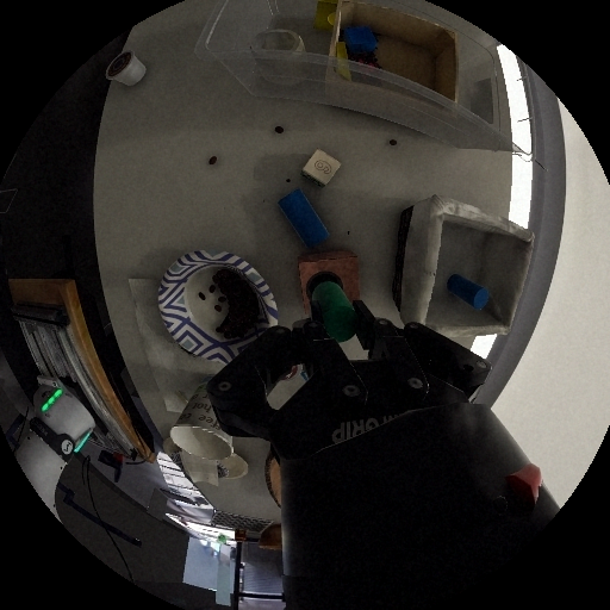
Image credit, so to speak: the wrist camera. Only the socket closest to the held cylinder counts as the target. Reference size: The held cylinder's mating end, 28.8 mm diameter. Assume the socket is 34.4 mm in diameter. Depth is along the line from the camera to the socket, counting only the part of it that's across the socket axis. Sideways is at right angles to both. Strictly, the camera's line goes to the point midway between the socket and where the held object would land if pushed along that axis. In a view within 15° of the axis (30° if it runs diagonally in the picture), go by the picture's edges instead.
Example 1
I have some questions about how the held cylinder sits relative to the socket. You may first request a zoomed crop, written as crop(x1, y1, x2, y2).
crop(270, 240, 390, 360)
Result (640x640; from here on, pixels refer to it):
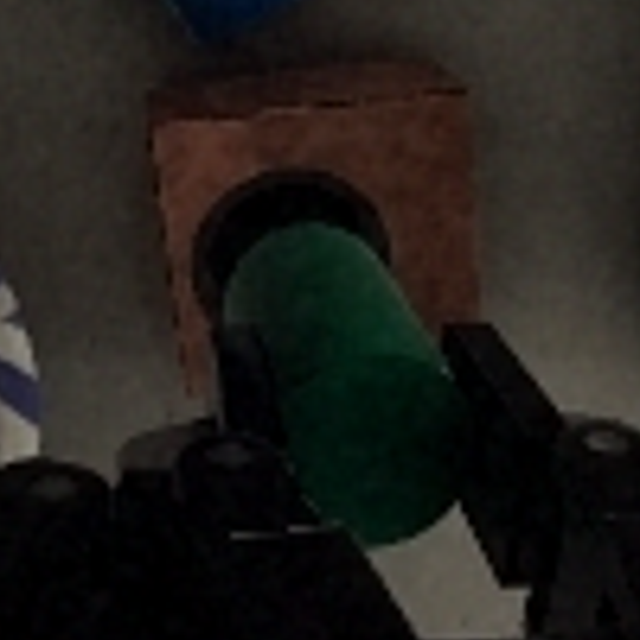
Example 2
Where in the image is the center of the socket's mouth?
(291, 265)
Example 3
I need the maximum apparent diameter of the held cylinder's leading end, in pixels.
165 px
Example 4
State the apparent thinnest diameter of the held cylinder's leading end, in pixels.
151 px
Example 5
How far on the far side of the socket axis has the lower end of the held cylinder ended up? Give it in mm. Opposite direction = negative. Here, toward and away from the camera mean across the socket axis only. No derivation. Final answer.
-5.5
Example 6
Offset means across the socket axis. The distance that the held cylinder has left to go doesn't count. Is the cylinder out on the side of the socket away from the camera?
No
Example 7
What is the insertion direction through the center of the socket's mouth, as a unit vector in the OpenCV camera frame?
[-0.05, -0.40, 0.91]
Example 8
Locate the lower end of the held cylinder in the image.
(307, 301)
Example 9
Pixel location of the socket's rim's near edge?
(261, 189)
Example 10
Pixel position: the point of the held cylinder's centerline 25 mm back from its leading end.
(330, 356)
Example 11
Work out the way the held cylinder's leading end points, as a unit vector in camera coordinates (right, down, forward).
[-0.05, -0.38, 0.92]
